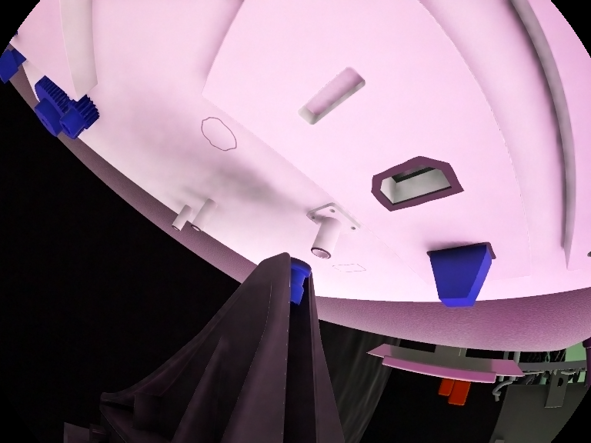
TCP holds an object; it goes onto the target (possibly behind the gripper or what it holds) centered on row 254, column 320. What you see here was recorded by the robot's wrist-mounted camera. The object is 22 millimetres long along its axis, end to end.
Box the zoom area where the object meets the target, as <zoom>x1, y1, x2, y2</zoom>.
<zoom>260, 190, 360, 290</zoom>
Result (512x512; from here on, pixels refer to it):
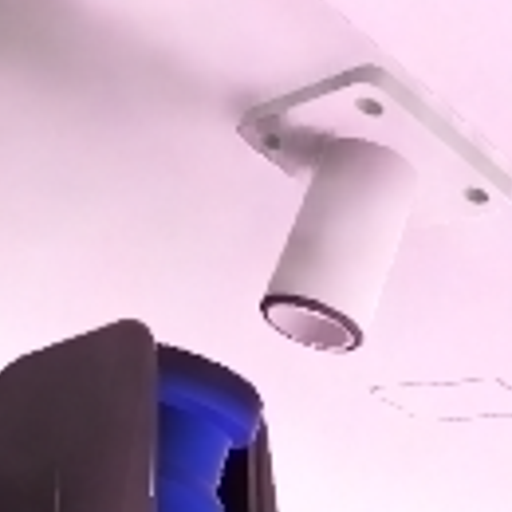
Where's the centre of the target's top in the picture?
(309, 328)
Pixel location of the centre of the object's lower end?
(175, 375)
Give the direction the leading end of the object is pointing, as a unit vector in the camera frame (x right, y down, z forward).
[0.29, -0.84, 0.46]
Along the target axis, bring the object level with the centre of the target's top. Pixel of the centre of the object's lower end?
(213, 288)
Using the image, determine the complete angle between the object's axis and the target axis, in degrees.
5°
